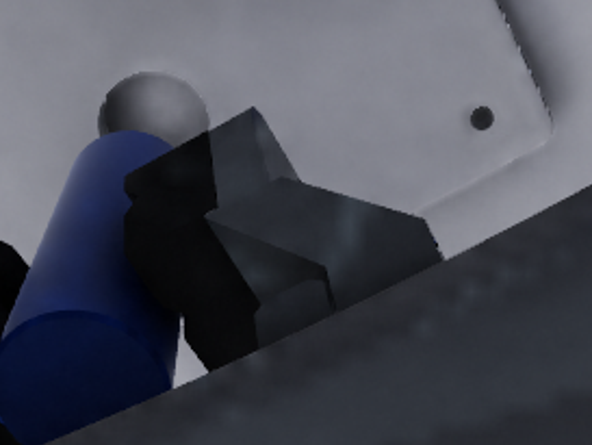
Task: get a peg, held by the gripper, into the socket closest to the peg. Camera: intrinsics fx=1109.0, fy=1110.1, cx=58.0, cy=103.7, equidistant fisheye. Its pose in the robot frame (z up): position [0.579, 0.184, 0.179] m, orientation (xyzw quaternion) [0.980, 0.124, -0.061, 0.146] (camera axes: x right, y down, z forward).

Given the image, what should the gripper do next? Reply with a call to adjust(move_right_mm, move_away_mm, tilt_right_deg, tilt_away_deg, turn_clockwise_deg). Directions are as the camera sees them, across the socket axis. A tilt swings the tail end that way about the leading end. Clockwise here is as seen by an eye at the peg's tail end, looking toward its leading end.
adjust(0.7, 1.6, 0, -1, 0)

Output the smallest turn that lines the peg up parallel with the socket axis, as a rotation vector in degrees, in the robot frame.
[-1, 0, 0]

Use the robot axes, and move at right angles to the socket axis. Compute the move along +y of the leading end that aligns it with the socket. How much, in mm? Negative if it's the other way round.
-2

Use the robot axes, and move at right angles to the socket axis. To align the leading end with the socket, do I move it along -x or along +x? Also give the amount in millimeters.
1 mm +x

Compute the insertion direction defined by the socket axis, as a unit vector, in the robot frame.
[0.00, 0.00, -1.00]
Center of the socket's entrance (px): (153, 125)
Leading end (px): (131, 189)
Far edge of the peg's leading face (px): (116, 245)
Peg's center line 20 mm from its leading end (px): (114, 255)
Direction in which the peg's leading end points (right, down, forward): [0.15, -0.29, 0.95]
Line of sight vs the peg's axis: 22°
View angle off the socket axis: 17°
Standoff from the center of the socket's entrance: 34 mm
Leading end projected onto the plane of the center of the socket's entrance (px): (151, 114)
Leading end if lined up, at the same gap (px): (133, 202)
